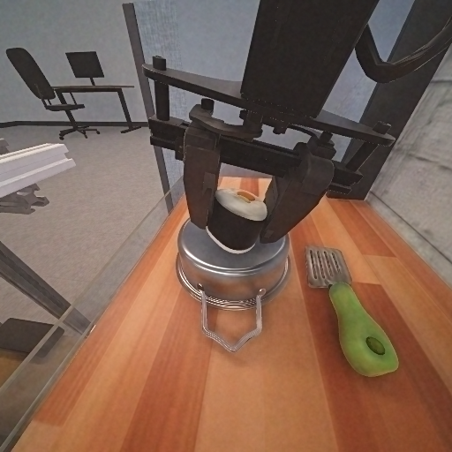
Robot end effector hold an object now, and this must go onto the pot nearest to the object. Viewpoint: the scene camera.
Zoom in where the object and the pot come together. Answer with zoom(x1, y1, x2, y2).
zoom(40, 110, 320, 390)
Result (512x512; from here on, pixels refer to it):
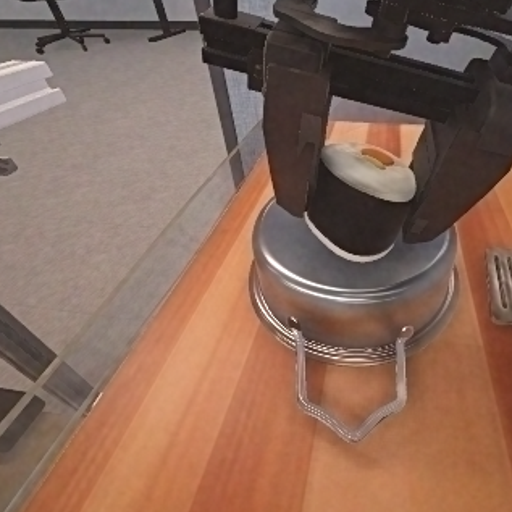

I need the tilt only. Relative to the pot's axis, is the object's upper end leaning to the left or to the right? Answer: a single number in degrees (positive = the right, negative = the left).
14

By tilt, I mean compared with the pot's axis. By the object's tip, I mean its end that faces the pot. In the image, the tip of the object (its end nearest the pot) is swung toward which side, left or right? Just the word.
left

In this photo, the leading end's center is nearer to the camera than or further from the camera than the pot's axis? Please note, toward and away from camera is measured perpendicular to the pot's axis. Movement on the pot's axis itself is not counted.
Nearer

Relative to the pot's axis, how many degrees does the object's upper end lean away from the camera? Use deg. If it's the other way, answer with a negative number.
4

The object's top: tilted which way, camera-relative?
Away from the camera.
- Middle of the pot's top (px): (353, 216)
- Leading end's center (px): (350, 225)
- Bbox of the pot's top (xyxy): [255, 167, 453, 295]
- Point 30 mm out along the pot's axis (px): (354, 153)
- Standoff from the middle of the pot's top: 9 mm
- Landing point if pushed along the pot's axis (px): (350, 243)
